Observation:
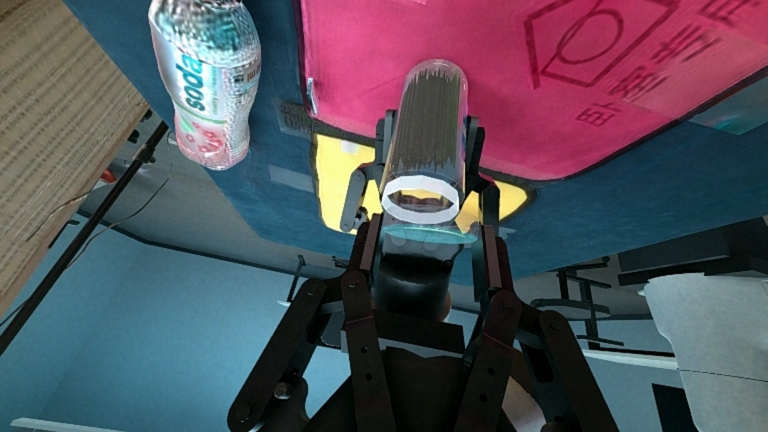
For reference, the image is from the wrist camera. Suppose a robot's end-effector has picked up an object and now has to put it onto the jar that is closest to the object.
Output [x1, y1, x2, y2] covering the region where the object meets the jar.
[330, 110, 510, 290]
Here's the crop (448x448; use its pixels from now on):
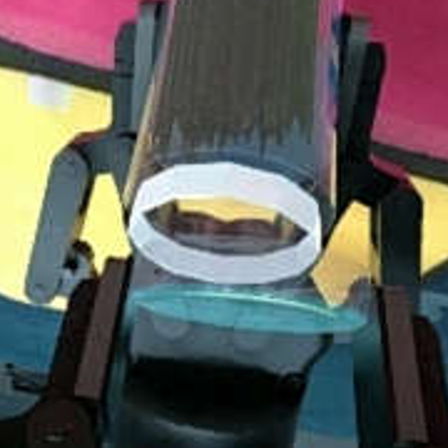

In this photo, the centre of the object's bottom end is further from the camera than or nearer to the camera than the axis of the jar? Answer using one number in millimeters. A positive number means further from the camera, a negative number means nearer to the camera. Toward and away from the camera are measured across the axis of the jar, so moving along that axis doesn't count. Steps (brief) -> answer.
Leading end at (249, 265), jar at (221, 244)
Gap along the axis ≈ 7.1 mm
Pushed straight on, it lands at (252, 239)
Its miss has a component of 8.7 px nearer to the camera
Scale that way ≈ 1.9 px/mm
Offset = 8.7 / 1.9 = 4.6 mm
=> -4.6

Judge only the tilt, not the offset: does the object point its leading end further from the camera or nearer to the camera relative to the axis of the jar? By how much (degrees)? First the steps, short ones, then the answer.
Leading end at (249, 265)
10 mm back along its center line: (245, 306)
If it were straight, that would be at (245, 303)
The difference has a component of 4.0 px further from the camera
At about 1.65 px/mm, that's 4.0 / 1.65 = 2.4 mm
Its tail end leans asin(2.4 / 10) = 14° that way, so its leading end points nearer to the camera
=> nearer, 14 degrees

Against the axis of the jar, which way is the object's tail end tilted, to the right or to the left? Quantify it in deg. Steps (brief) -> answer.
Leading end at (249, 265)
10 mm back along its center line: (245, 306)
If it were straight, that would be at (245, 303)
The difference has a component of 0.8 px to the right
At about 4.31 px/mm, that's 0.8 / 4.31 = 0.2 mm
Its tail end leans asin(0.2 / 10) = 1° that way, so its leading end points to the left
=> right, 1 degree

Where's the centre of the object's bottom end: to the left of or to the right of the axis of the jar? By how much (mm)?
right, 7.4 mm

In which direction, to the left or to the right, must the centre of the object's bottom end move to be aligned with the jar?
left
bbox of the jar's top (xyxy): [128, 193, 318, 284]
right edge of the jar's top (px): (318, 255)
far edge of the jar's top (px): (218, 283)
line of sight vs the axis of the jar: 62 degrees
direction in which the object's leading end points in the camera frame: [0.13, -0.97, 0.20]
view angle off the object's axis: 78 degrees
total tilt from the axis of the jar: 14 degrees
